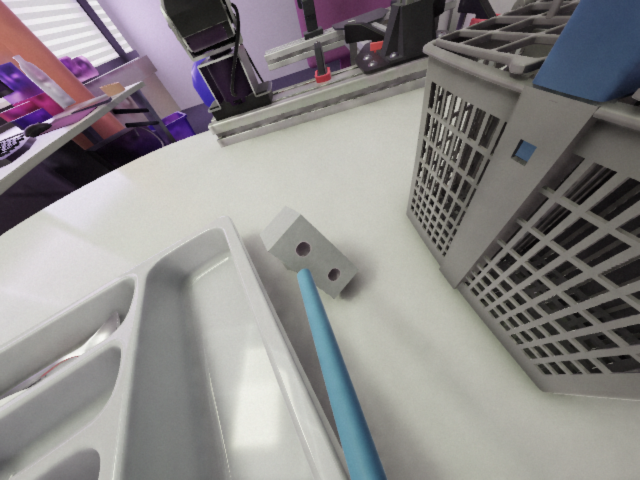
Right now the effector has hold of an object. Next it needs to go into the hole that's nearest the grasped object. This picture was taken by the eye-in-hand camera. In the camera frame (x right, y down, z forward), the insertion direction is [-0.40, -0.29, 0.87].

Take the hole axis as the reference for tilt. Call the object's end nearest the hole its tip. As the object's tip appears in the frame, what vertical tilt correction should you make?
Tip tilted down
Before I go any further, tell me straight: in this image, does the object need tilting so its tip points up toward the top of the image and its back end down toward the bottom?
No
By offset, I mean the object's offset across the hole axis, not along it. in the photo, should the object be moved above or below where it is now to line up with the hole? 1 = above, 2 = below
1
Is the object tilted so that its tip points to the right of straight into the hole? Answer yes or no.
yes
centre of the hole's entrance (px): (303, 249)
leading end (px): (303, 274)
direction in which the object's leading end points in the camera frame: [-0.25, -0.39, 0.89]
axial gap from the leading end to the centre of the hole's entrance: 15.0 mm
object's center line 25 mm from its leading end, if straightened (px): (323, 299)
